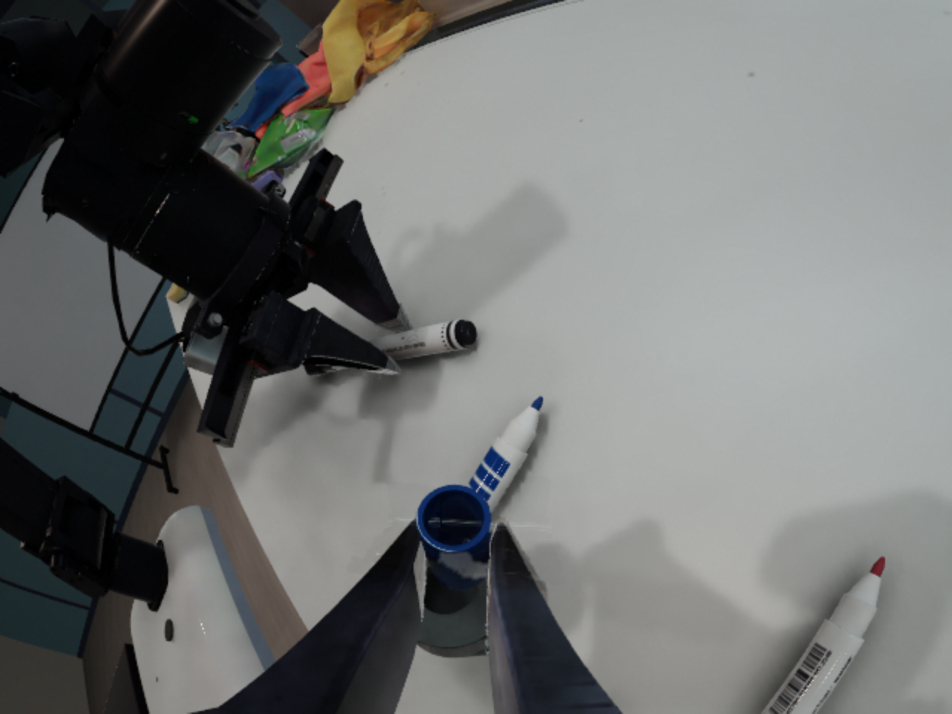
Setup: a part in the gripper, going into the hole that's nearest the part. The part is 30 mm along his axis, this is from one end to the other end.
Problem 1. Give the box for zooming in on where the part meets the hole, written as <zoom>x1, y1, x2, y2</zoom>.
<zoom>380, 470, 570, 660</zoom>
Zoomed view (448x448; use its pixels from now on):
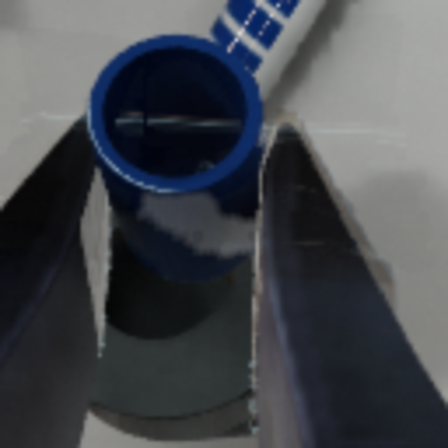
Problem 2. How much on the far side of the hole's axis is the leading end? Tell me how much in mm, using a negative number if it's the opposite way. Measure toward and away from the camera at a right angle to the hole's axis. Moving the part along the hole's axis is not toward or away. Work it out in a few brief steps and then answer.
Leading end at (199, 219), hole at (160, 277)
Gap along the axis ≈ 19.7 mm
Pushed straight in, it lands at (205, 266)
Its miss has a component of 2.1 px away from the camera
Scale that way ≈ 7.58 px/mm
Offset = 2.1 / 7.58 = 0.3 mm
Answer: +0.3
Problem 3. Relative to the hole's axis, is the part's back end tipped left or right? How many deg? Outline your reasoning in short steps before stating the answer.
Leading end at (199, 219)
30 mm back along its center line: (184, 112)
If it were straight, that would be at (184, 113)
The difference has a component of 0.2 px right
At about 11.85 px/mm, that's 0.2 / 11.85 = 0.0 mm
Its back end leans asin(0.0 / 30) = 0° that way
Answer: 0°
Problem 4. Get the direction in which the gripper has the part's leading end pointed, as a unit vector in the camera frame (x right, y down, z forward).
[0.02, 0.68, 0.74]
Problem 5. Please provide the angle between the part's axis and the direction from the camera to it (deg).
18
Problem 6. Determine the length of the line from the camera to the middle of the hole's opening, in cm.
14.3 cm
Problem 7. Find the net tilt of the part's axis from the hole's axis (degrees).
0
